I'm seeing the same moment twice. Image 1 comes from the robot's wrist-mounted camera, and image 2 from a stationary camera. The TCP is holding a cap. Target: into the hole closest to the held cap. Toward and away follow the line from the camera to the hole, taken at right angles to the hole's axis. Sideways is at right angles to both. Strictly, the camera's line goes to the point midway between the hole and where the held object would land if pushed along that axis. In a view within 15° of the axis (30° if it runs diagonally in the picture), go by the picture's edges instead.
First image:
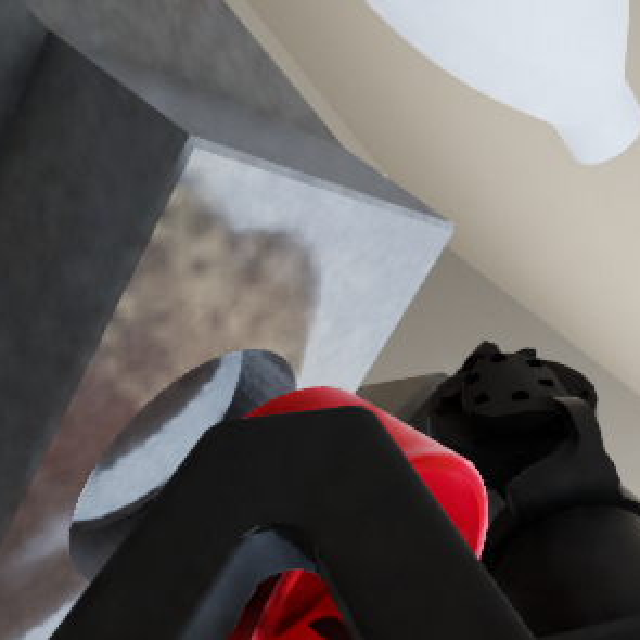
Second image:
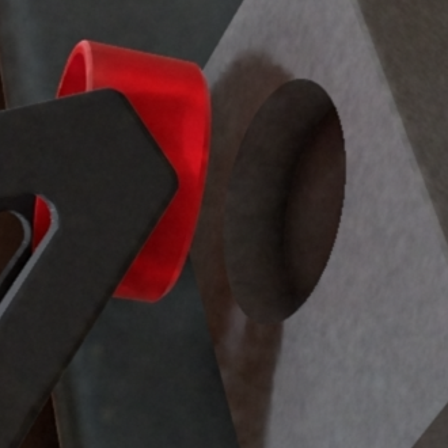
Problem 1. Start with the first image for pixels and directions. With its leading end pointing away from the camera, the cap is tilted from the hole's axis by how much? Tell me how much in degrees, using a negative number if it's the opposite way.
12
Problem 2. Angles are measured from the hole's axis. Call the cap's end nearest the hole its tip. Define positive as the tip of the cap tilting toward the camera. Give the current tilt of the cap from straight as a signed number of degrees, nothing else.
-12
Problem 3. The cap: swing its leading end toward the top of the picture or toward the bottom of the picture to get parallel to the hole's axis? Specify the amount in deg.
up, 4°
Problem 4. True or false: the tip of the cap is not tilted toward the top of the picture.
True
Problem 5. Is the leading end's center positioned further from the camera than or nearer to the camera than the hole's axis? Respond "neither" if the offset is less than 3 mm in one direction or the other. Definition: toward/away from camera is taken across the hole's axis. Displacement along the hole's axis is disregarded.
nearer
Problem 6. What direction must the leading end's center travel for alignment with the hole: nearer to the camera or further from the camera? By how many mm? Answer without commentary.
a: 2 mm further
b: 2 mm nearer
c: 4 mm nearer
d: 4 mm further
d
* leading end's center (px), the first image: [266, 523]
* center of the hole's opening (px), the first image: [190, 473]
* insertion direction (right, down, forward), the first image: [-0.69, -0.62, 0.37]
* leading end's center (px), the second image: [178, 183]
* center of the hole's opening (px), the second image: [281, 201]
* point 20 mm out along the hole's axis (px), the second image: [139, 176]
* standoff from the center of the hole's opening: 12 mm
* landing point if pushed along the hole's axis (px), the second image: [265, 198]
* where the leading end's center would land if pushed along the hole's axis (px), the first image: [185, 448]
